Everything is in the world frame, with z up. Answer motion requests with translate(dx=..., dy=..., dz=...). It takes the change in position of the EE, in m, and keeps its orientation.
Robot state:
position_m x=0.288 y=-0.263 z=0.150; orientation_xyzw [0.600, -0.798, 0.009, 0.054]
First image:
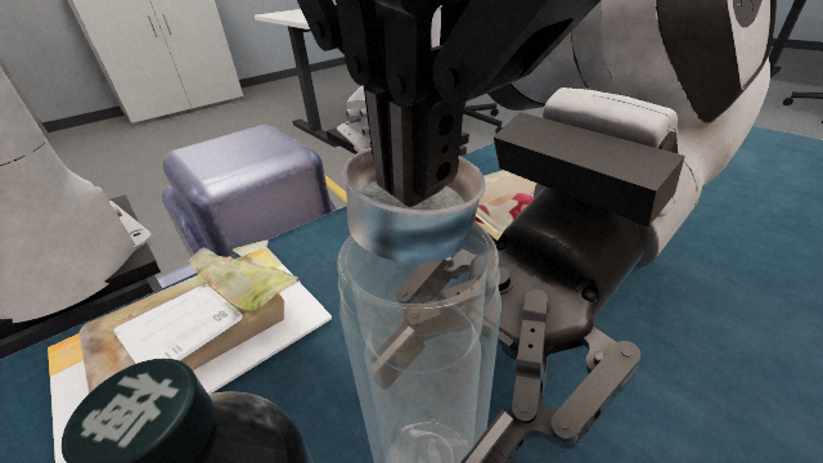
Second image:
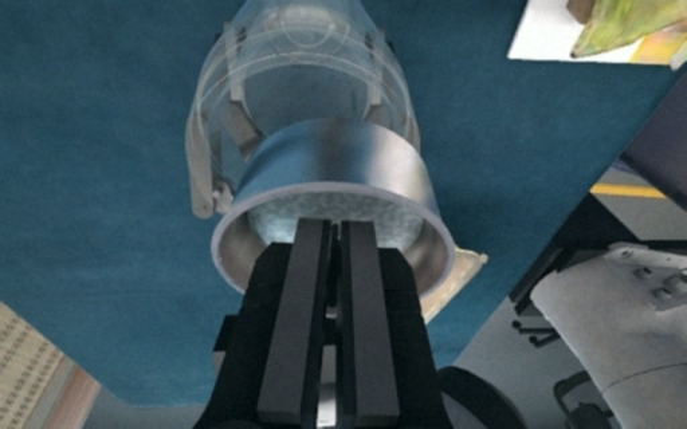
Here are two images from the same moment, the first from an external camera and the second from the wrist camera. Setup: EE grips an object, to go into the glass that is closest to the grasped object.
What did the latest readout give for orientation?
[0.600, -0.798, 0.009, 0.054]
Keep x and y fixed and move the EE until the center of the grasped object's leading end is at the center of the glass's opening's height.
translate(dx=0.000, dy=0.000, dz=-0.008)
